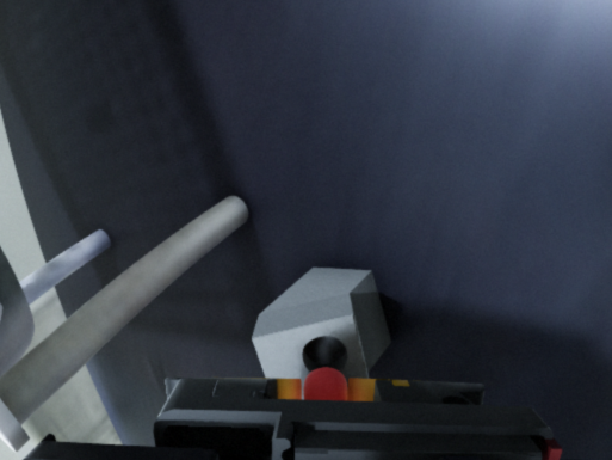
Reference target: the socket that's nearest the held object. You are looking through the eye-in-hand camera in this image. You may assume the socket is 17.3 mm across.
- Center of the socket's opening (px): (325, 356)
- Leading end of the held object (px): (325, 385)
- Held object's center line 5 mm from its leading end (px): (325, 392)
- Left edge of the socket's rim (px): (301, 357)
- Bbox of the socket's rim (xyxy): [302, 336, 347, 376]
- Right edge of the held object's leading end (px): (347, 385)
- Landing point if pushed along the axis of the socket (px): (325, 371)
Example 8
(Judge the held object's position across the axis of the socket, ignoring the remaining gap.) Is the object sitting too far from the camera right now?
Yes
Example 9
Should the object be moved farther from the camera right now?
No
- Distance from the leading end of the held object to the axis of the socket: 6 mm
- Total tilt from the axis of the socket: 1 degree
